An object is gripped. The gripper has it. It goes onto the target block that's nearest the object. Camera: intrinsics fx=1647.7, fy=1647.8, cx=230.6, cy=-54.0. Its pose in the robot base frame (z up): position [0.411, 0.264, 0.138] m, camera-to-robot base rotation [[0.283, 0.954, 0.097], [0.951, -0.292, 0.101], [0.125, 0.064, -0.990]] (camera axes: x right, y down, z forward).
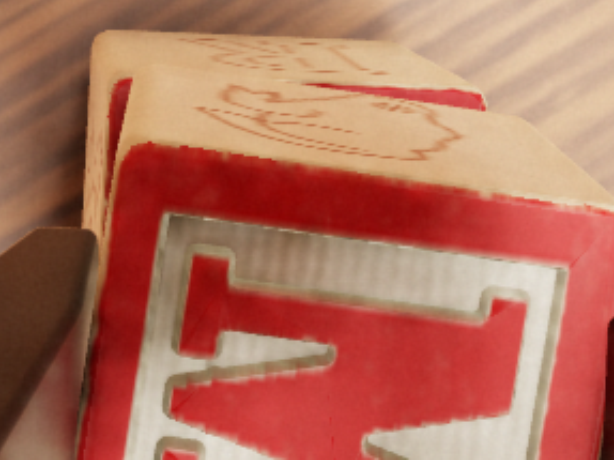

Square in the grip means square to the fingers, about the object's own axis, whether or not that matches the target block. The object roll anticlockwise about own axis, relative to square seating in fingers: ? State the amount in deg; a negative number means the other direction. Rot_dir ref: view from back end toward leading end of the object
-6
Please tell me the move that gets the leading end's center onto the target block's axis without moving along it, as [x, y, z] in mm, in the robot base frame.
[0.2, -0.3, 0.0]
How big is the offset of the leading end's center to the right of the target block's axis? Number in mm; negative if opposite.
0.2
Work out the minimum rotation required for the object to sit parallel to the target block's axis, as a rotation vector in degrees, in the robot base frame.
[-6, 1, 0]
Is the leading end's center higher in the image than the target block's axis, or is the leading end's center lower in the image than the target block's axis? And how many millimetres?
0.2 mm higher
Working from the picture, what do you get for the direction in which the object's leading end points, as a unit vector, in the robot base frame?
[0.02, 0.10, -1.00]
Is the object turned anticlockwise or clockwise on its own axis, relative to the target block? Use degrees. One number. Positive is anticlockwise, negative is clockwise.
-5
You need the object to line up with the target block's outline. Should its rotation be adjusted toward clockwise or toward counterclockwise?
It should be adjusted toward counterclockwise.
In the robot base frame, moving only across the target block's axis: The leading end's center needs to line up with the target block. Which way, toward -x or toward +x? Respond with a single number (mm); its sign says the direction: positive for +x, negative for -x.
0.2
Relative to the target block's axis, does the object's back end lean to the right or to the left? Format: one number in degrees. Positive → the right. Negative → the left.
-6
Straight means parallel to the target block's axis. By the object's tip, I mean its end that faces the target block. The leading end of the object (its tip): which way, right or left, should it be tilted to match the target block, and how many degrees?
Left, 6°
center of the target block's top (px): (291,271)
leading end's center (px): (304,284)
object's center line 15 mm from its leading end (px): (321,348)
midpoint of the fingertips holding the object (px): (289,311)
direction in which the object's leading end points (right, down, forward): [-0.03, -0.07, 1.00]
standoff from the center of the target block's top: 4.6 mm
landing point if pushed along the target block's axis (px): (294,268)
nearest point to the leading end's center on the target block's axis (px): (301,288)
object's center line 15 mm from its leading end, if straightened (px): (343,345)
